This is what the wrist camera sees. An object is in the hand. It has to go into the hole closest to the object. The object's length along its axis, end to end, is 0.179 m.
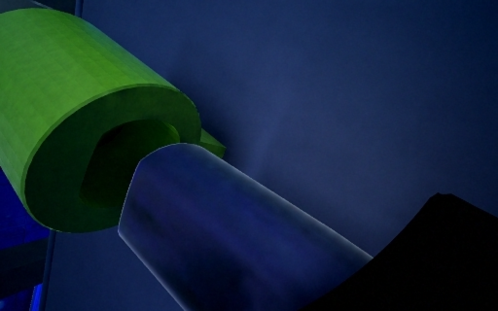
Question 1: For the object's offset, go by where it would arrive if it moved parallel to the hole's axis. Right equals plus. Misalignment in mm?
2.0 mm
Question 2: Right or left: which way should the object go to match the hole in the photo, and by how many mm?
Left, 2.0 mm
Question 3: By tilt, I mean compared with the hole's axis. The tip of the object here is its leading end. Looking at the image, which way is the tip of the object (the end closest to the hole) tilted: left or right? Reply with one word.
left
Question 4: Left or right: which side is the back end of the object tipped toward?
Right
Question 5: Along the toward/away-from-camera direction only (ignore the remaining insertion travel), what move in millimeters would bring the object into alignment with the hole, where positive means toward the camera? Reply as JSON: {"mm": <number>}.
{"mm": 1.4}
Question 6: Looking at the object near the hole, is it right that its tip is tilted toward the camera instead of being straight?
No
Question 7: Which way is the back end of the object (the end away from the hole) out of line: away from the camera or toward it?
Toward it
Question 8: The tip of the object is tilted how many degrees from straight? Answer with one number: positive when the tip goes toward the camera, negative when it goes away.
-8°
